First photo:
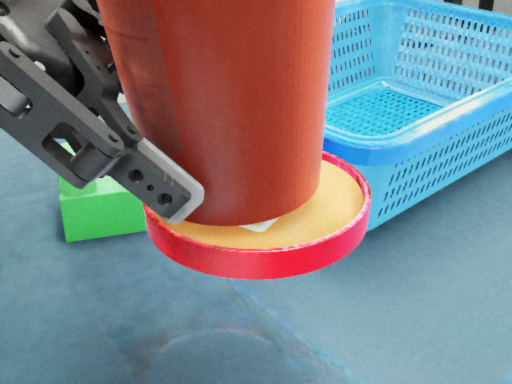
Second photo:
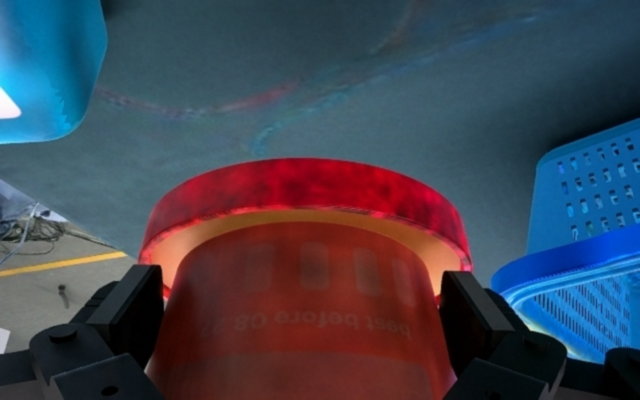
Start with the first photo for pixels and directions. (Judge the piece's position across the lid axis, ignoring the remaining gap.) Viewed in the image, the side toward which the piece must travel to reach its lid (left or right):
Right
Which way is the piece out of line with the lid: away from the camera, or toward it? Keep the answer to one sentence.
It is out of line toward the camera.
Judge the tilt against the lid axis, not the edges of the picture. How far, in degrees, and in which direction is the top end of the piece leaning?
4° to the left
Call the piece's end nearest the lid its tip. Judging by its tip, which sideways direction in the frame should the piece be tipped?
Left
